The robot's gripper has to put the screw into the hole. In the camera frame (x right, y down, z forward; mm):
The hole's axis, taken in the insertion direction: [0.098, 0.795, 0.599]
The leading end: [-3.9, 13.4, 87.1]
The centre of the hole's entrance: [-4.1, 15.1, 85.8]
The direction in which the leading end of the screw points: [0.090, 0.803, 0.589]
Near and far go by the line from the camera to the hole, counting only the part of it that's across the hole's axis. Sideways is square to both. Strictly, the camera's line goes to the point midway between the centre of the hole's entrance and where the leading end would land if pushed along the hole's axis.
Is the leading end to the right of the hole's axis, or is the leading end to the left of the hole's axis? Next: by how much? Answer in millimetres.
Right, 0.5 mm

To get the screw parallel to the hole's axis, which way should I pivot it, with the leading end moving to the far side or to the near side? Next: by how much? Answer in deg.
Far side, 1 degree

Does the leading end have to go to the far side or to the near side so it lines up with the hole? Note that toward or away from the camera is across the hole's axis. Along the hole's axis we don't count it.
Near side
